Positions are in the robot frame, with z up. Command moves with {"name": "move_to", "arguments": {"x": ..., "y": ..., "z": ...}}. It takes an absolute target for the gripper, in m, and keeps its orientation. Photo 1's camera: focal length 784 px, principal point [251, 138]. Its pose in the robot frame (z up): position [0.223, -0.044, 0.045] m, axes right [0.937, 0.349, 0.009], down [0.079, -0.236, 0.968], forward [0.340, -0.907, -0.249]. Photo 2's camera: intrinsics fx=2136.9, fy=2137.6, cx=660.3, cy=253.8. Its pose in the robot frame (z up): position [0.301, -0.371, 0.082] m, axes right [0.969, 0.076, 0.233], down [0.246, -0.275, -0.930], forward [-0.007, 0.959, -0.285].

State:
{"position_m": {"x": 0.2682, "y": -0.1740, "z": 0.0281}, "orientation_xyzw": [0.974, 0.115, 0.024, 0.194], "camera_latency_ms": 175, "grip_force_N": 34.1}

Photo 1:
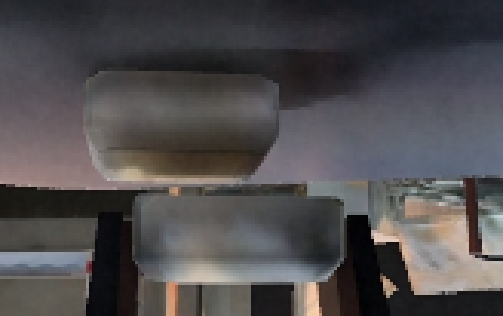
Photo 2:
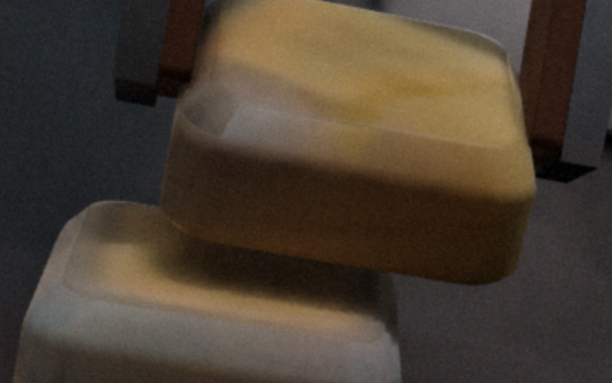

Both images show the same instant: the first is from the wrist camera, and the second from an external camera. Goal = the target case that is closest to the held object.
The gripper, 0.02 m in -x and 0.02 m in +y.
{"name": "move_to", "arguments": {"x": 0.2482, "y": -0.1540, "z": 0.0281}}
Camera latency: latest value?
175 ms
